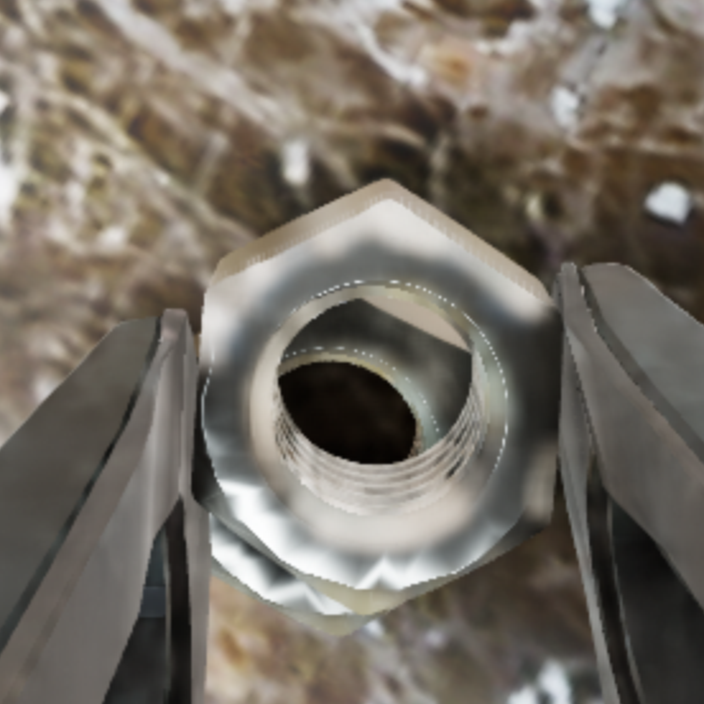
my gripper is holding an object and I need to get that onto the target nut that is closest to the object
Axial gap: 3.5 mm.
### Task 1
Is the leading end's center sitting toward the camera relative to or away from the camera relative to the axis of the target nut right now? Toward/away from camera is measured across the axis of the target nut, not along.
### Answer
toward
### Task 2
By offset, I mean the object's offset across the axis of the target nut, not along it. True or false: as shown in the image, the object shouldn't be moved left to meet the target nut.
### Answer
False
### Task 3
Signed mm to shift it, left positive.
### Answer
3.3 mm
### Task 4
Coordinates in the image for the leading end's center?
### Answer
(373, 361)
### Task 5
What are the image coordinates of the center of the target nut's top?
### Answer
(329, 460)
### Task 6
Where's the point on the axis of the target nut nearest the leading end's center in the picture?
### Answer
(328, 476)
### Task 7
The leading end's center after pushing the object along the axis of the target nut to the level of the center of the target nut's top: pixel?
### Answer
(373, 349)
